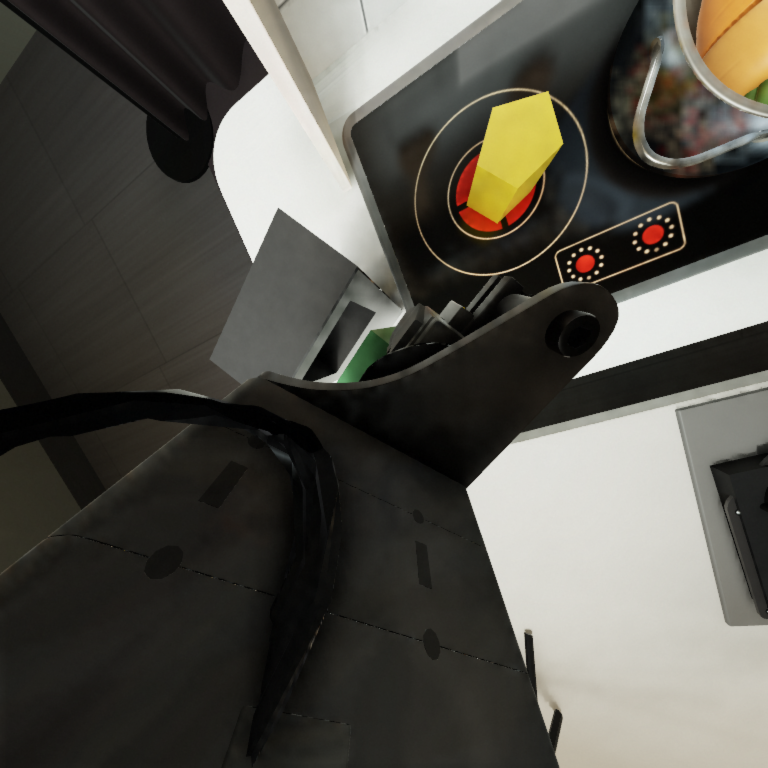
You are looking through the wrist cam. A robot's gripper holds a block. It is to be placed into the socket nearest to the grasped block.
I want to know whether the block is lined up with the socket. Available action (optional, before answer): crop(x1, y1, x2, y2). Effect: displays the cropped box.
crop(240, 220, 450, 430)
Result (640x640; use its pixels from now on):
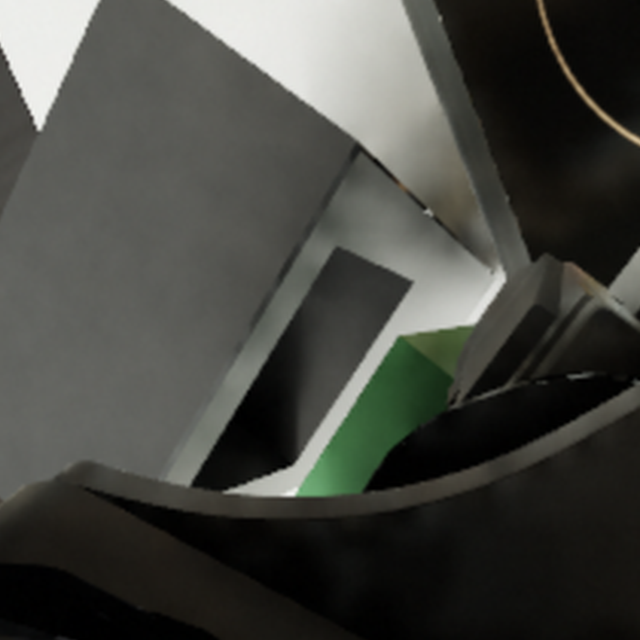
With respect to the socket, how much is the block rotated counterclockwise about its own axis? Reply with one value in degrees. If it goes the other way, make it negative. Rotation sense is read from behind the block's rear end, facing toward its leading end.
7.1
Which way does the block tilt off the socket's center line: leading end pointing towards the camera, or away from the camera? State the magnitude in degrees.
away, 1.3°
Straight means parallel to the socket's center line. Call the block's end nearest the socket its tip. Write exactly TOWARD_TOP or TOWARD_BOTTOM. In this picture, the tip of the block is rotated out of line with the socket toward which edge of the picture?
TOWARD_TOP
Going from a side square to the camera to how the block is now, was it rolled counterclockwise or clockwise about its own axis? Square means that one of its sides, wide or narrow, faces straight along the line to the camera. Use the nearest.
counterclockwise
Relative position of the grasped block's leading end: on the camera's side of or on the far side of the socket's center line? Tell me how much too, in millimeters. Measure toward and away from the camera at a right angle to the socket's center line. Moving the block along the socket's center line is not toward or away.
camera's side, 3.8 mm
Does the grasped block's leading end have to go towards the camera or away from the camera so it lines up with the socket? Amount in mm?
away, 3.8 mm
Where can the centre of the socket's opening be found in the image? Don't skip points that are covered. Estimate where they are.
(310, 381)
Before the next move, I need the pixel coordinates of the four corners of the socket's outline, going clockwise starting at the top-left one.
(336, 245), (414, 281), (293, 465), (174, 510)
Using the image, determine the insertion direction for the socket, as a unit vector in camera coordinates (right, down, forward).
[-0.80, -0.60, 0.04]
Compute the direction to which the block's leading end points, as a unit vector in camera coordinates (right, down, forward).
[-0.78, -0.63, 0.06]
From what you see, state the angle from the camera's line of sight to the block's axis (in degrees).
78.8°
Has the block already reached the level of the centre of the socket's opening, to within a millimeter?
no
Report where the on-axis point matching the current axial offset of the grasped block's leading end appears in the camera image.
(378, 433)
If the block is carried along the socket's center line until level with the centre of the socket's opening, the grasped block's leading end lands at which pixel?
(302, 379)
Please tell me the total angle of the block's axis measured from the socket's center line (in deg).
2.1°
